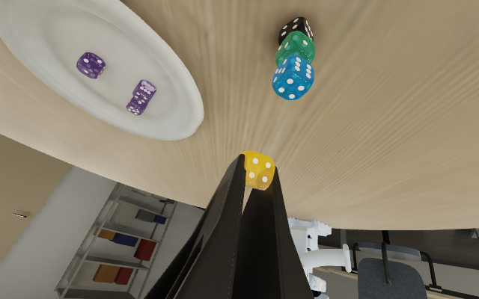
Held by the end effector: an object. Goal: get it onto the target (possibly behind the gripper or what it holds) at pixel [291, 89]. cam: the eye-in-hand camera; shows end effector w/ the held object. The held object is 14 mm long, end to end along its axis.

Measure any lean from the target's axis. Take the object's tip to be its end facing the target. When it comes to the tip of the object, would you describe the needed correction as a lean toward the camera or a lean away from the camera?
Away
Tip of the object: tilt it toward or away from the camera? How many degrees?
Away, 15°
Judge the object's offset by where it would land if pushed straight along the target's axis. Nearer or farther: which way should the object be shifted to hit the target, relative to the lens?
Nearer
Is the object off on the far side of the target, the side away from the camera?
Yes
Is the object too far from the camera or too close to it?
Too far from the camera, by 15.0 mm.
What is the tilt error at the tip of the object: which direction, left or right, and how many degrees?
Right, 3°
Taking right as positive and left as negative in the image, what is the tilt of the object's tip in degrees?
3°
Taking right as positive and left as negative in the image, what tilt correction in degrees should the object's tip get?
-3°
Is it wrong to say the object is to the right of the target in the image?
Yes
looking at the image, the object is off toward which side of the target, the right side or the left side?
the left side
